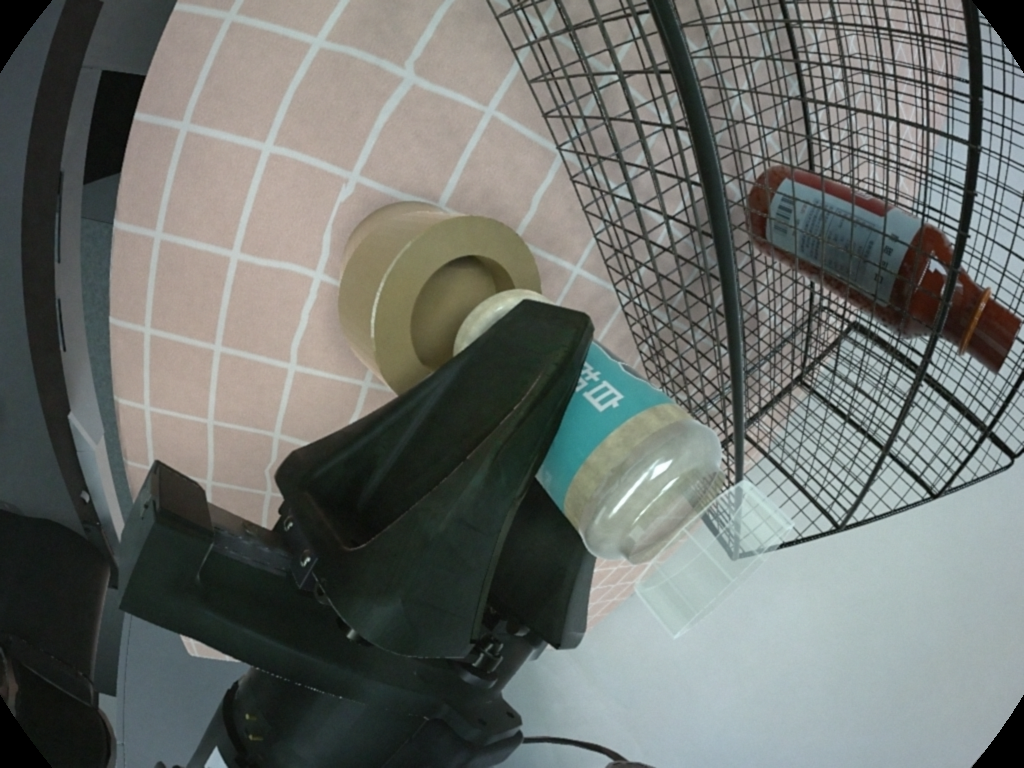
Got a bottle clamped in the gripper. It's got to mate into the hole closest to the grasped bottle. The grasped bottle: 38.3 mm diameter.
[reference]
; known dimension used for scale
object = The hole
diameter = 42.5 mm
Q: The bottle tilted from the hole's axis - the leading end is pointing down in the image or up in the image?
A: Up

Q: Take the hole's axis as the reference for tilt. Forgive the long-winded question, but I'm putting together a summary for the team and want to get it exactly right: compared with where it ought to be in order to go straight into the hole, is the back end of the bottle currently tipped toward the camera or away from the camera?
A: Toward

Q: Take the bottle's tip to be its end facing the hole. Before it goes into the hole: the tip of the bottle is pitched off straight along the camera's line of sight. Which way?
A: Away from the lens

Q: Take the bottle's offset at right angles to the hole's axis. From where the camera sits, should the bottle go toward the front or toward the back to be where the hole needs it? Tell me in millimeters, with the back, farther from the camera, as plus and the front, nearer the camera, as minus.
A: -9.1 mm

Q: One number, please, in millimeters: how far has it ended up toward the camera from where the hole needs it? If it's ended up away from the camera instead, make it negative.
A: -9.1 mm

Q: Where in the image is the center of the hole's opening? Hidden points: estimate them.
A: (468,319)

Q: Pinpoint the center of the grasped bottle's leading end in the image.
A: (505,341)

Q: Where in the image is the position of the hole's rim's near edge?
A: (417,295)

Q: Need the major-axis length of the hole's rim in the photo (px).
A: 129

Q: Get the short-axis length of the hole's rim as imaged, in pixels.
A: 101

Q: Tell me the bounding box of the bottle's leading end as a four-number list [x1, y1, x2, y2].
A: [451, 288, 553, 389]

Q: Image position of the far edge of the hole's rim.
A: (510,338)

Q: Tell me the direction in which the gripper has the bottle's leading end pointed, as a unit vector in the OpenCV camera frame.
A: [-0.47, -0.54, 0.70]

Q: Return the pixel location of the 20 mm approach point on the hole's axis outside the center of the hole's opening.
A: (506,336)

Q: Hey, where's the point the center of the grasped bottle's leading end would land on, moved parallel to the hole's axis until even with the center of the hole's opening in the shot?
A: (485,331)

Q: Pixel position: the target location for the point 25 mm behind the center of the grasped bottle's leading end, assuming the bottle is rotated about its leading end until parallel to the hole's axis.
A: (560,367)
